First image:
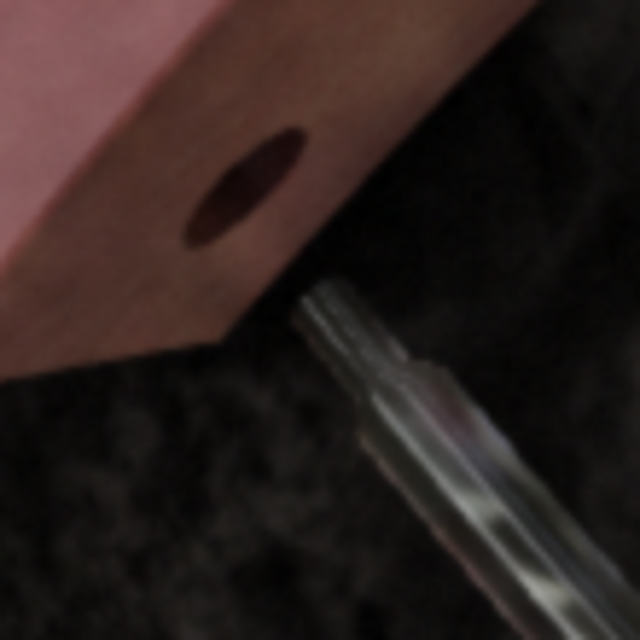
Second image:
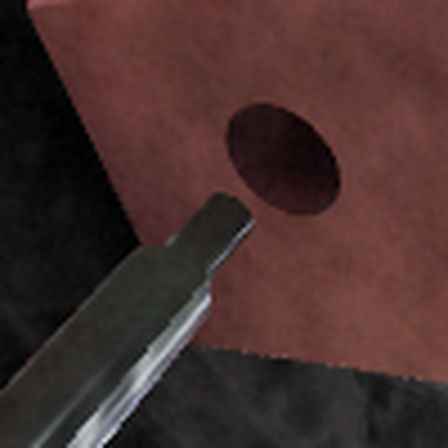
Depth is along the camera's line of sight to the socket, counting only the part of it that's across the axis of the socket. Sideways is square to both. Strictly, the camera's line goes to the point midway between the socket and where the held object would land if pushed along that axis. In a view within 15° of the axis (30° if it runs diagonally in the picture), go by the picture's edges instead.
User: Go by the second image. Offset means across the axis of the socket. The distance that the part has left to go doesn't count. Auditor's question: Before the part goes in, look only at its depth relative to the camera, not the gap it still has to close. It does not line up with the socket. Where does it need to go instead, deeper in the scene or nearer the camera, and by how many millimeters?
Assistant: Deeper in the scene, 3 mm
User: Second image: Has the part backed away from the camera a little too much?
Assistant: No
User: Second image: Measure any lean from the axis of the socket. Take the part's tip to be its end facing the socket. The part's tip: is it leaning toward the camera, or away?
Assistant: away
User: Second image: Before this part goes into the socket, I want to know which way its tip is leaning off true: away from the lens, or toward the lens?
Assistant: Away from the lens
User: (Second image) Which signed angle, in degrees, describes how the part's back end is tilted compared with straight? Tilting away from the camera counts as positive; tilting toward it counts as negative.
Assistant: -7°
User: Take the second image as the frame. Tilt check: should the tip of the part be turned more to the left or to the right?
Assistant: right
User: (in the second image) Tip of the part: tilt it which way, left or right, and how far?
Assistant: 2° to the right
